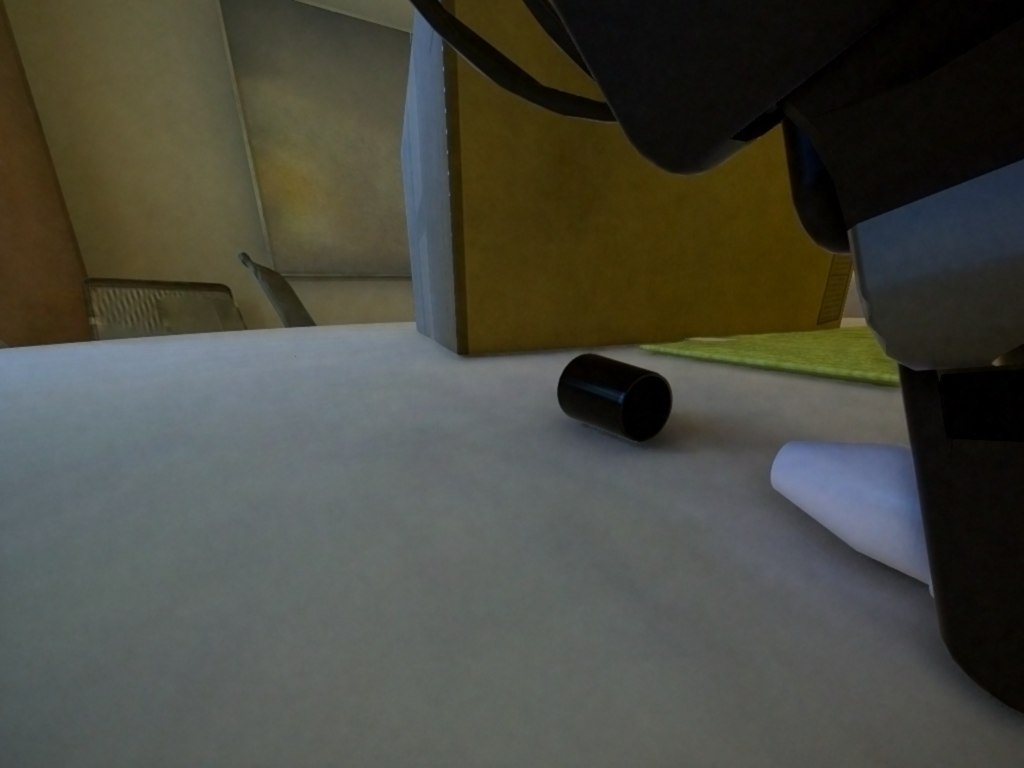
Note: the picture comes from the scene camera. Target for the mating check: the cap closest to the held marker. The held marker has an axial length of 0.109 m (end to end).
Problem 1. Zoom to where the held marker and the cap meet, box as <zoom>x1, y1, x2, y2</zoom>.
<zoom>510, 250, 950, 690</zoom>
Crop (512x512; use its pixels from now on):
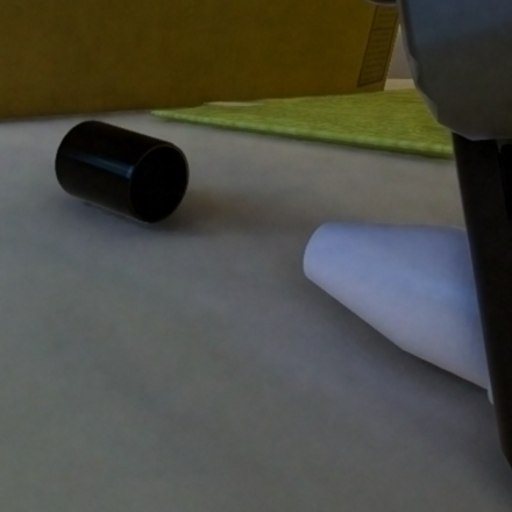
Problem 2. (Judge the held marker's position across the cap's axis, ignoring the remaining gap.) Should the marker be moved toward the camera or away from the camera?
toward the camera
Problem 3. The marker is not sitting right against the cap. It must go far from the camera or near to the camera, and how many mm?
Near to the camera, by 1.4 mm.
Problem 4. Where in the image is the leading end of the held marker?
(321, 251)
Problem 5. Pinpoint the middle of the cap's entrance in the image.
(159, 183)
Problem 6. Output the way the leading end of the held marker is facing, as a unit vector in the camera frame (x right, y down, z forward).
[-0.41, -0.18, 0.89]
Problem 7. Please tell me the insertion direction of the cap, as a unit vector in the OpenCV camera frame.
[-0.41, -0.20, 0.89]
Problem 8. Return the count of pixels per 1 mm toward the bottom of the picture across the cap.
5.2
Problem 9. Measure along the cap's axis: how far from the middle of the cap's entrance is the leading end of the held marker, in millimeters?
26.7 mm
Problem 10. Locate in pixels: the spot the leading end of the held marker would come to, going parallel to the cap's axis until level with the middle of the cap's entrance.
(161, 192)
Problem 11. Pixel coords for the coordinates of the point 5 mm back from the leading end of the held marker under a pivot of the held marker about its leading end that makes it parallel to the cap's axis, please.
(370, 268)
